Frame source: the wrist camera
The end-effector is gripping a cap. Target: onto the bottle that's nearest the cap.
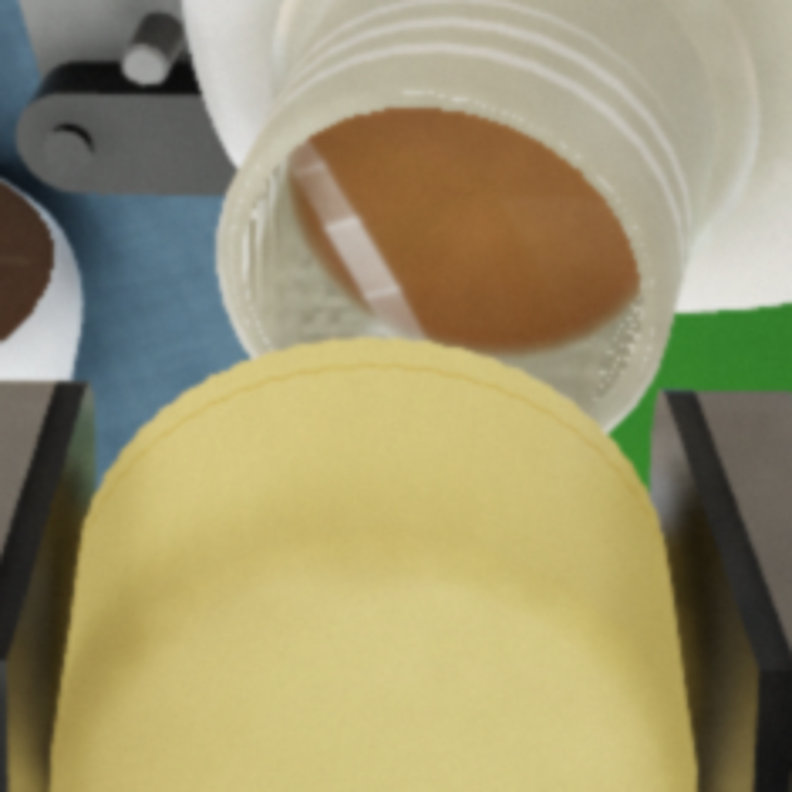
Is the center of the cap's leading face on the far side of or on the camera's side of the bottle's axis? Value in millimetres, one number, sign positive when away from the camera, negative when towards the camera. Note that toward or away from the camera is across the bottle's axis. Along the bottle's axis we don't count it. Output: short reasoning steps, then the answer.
Leading end at (371, 591), bottle at (439, 287)
Gap along the axis ≈ 17.4 mm
Pushed straight on, it lands at (440, 396)
Its miss has a component of 102.8 px away from the camera
Scale that way ≈ 14.36 px/mm
Offset = 102.8 / 14.36 = 7.2 mm
Answer: 7.2
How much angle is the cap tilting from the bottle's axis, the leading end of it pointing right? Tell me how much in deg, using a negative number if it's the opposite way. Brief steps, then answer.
Leading end at (371, 591)
10 mm back along its center line: (372, 711)
If it were straight, that would be at (325, 720)
The difference has a component of 40.2 px right
At about 20.55 px/mm, that's 40.2 / 20.55 = 2.0 mm
Its rear end leans asin(2.0 / 10) = 12° that way, so its leading end points left
Answer: -12
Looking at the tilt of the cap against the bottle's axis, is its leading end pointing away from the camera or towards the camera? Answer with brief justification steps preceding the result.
Leading end at (371, 591)
10 mm back along its center line: (372, 711)
If it were straight, that would be at (325, 720)
The difference has a component of 21.2 px towards the camera
At about 15.09 px/mm, that's 21.2 / 15.09 = 1.4 mm
Its rear end leans asin(1.4 / 10) = 8° that way, so its leading end points away from the camera
Answer: Away
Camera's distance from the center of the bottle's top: 16.6 cm
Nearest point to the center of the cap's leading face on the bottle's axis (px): (369, 475)
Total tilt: 14 degrees
